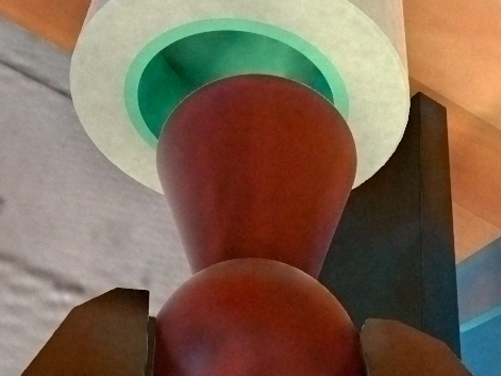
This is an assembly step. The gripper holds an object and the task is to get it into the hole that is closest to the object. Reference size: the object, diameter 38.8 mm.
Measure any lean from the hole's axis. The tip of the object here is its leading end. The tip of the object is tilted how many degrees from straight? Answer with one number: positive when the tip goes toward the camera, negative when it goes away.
-15.6°

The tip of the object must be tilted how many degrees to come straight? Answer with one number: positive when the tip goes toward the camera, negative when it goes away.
+15.6°

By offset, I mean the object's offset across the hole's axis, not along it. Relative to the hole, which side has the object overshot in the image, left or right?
Right

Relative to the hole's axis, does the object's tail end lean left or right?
Right

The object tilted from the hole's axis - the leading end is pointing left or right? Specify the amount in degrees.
Left, 2.6 deg
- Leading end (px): [255, 160]
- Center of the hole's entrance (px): [234, 106]
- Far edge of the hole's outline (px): [227, 171]
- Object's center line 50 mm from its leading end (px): [253, 347]
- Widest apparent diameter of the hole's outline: 197 px
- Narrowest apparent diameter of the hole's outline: 141 px
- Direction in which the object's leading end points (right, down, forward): [0.11, -0.44, 0.89]
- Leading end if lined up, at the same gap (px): [227, 158]
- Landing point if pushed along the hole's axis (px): [260, 108]
